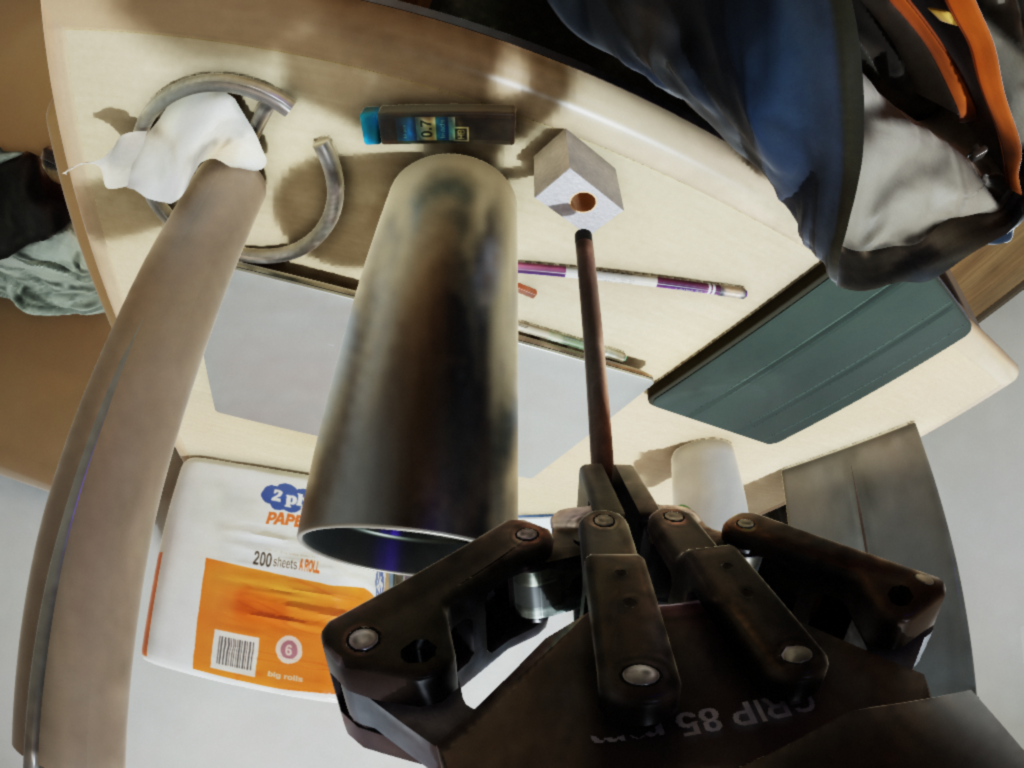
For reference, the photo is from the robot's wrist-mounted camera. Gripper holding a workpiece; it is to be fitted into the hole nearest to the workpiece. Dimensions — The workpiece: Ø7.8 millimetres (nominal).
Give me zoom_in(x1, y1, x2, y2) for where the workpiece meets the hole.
zoom_in(520, 160, 640, 280)
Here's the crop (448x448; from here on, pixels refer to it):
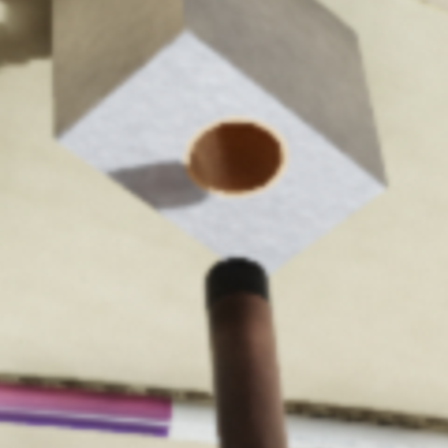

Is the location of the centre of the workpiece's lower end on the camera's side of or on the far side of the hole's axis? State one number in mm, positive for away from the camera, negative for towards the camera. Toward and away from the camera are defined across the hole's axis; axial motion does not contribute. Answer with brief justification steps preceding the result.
Leading end at [235, 275], hole at [236, 158]
Gap along the axis ≈ 18.1 mm
Pushed straight in, it lands at [225, 181]
Its miss has a component of 22.4 px away from the camera
Scale that way ≈ 6.09 px/mm
Offset = 22.4 / 6.09 = 3.7 mm
=> +3.7

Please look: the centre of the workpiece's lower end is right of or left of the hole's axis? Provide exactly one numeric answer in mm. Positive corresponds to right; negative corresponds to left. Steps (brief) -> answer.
Leading end at [235, 275], hole at [236, 158]
Gap along the axis ≈ 18.1 mm
Pushed straight in, it lands at [225, 181]
Its miss has a component of 13.2 px left
Scale that way ≈ 7.94 px/mm
Offset = 13.2 / 7.94 = 1.7 mm
=> -1.7

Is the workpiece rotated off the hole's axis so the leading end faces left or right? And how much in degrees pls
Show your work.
Leading end at [235, 275]
20 mm back along its center line: [248, 399]
If it were straight, that would be at [246, 393]
The difference has a component of 0.8 px right
At about 8.8 px/mm, that's 0.8 / 8.8 = 0.1 mm
Its rear end leans asin(0.1 / 20) = 0° that way
=> 0°

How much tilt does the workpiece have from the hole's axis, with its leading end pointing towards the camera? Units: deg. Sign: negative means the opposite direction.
+3

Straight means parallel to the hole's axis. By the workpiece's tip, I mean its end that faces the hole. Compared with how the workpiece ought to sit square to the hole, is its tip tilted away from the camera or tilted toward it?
Toward it

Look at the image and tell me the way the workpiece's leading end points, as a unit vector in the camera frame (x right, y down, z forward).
[0.01, -0.88, 0.47]

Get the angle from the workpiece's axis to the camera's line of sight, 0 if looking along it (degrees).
45°

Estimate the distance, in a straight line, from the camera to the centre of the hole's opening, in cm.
24.7 cm
